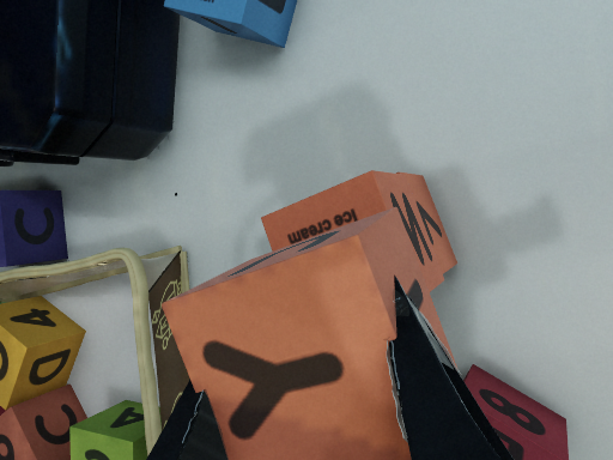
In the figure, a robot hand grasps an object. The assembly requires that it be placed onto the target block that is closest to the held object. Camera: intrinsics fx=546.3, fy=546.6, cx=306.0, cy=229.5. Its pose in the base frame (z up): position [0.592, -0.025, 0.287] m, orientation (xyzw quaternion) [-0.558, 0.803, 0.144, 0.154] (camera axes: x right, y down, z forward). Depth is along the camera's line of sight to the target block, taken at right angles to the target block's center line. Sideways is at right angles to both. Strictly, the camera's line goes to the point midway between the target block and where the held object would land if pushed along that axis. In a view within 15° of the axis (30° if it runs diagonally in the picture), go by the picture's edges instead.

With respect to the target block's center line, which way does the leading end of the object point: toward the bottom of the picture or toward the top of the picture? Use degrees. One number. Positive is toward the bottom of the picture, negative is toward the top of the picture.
-7
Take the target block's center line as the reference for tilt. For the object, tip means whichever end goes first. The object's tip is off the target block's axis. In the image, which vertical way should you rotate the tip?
Down
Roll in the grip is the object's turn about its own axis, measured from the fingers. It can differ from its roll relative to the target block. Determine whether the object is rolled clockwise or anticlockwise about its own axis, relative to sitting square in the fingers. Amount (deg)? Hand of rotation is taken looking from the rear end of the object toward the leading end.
0°
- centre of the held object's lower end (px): (348, 311)
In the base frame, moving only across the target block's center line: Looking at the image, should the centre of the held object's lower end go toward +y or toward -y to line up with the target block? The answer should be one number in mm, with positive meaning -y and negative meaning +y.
-13.2
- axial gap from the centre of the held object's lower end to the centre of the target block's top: 37.5 mm
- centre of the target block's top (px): (335, 256)
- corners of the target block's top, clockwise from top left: (259, 217), (372, 168), (421, 301), (300, 337)
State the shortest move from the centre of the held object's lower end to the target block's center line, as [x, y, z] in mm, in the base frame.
[17.7, 13.2, 0.0]
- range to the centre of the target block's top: 20.4 cm
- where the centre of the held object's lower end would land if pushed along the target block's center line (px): (383, 291)
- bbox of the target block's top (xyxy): [259, 168, 421, 337]
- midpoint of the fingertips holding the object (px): (311, 314)
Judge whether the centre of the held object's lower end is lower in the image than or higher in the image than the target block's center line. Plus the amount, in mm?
lower, 18.5 mm
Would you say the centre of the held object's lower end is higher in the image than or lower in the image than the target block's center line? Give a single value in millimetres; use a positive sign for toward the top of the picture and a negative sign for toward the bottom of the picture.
-18.5
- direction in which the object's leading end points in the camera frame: [0.31, -0.15, 0.94]
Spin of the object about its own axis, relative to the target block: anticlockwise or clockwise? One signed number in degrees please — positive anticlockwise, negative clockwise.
-1
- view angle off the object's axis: 22°
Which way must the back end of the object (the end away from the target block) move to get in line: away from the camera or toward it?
Away from the camera
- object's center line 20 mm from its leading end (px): (330, 334)
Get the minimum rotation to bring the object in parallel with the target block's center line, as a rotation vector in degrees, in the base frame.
[-3, 7, 0]
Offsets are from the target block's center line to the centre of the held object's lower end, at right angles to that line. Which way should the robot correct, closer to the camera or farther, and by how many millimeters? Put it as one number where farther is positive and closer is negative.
+12.2 mm
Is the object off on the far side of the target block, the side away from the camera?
No
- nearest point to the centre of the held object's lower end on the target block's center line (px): (291, 269)
